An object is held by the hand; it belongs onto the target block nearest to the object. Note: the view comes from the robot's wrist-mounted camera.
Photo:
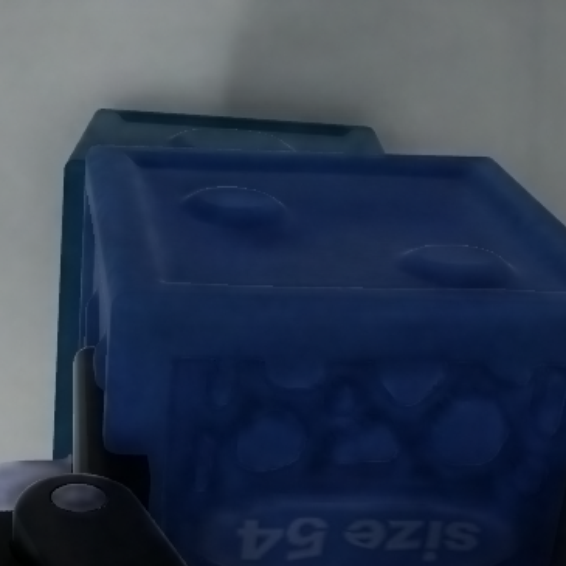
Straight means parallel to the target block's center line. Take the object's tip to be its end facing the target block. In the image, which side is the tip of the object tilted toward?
Left
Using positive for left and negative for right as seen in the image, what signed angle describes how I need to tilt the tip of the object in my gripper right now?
-7°
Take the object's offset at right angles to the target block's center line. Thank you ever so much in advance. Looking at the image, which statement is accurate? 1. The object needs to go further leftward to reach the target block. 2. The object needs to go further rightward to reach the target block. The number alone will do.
1
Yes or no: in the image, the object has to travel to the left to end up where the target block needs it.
Yes
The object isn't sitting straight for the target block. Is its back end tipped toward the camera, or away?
Away
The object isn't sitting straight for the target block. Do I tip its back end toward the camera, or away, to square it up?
Toward
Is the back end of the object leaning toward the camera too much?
No
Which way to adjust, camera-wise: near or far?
Far.
